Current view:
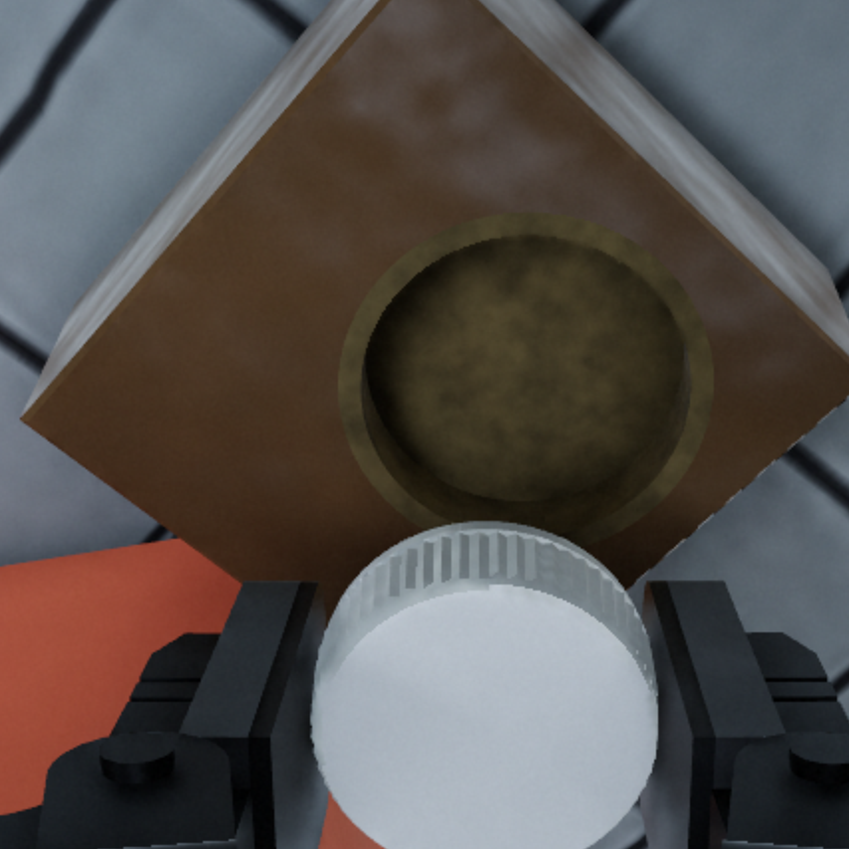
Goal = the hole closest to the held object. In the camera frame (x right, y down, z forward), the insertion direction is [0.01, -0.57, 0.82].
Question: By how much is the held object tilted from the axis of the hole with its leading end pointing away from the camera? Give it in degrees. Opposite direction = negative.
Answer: 6
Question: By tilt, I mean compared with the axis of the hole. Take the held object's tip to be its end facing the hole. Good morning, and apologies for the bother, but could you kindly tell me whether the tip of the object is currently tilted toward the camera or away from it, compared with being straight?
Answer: Away
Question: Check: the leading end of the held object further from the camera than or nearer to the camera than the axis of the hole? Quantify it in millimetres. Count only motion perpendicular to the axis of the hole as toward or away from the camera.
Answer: Further, 16.6 mm
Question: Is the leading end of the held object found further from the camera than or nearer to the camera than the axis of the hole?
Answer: Further
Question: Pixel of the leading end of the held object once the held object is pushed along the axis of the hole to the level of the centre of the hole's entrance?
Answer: [485, 548]
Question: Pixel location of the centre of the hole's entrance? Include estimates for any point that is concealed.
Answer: [525, 394]
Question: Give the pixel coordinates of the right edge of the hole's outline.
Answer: [691, 390]
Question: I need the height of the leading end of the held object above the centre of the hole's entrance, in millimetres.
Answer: 21.1 mm
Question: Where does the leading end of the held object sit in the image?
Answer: [485, 669]
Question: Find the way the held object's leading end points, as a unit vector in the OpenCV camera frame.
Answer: [0.01, -0.48, 0.88]
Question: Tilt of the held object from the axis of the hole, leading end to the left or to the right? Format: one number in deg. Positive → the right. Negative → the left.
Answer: 0
